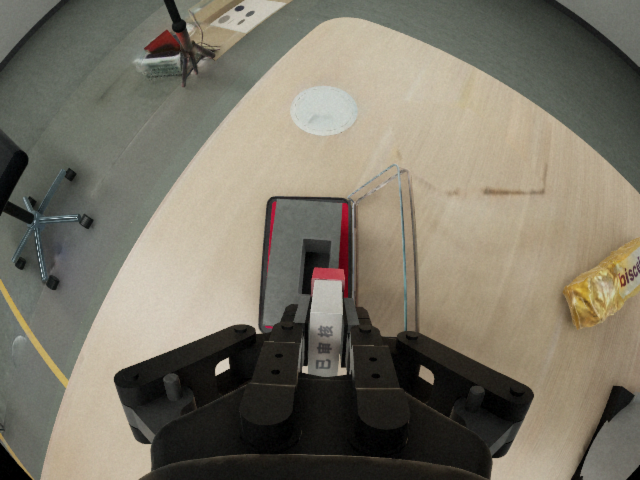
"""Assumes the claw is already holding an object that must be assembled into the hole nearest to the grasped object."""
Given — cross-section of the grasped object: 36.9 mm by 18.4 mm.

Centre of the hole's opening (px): [315, 266]
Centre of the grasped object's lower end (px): [327, 296]
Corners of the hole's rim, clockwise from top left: [303, 238], [331, 240], [327, 295], [297, 293]
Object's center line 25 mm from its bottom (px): [326, 312]
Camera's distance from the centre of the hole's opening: 20.4 cm
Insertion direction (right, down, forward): [0.00, 0.27, 0.96]
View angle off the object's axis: 21 degrees
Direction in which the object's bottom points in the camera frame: [0.04, -0.18, 0.98]
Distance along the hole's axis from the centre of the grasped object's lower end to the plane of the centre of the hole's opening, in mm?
Unclear from nearly end-on: roughly 0 to 16 mm. A look from the side would help.
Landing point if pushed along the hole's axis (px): [326, 297]
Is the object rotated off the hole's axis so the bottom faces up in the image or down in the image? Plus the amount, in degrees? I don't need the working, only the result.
26 degrees up
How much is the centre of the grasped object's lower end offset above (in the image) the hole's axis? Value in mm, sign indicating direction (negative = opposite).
-21
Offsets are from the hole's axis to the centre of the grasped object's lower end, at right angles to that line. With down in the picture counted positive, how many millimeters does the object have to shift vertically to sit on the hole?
-21 mm
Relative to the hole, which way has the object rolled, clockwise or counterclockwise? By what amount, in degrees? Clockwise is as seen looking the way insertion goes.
1 degree counterclockwise
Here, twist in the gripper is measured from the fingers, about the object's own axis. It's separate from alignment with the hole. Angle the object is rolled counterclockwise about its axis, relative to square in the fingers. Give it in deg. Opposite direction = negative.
-1
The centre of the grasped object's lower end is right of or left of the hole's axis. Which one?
Right
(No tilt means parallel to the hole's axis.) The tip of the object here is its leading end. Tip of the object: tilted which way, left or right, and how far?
2° to the right
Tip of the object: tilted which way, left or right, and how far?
2° to the right
